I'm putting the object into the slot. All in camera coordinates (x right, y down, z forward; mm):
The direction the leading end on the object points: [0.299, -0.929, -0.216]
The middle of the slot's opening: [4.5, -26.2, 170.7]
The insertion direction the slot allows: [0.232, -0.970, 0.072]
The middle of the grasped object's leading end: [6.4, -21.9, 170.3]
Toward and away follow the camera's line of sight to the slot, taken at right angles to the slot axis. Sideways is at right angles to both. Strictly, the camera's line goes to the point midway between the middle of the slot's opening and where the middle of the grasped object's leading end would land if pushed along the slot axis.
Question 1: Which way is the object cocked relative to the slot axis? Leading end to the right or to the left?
right
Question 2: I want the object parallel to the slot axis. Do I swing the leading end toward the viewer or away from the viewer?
away
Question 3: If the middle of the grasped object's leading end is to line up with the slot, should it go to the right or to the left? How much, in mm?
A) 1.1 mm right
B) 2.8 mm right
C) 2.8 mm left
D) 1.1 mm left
C
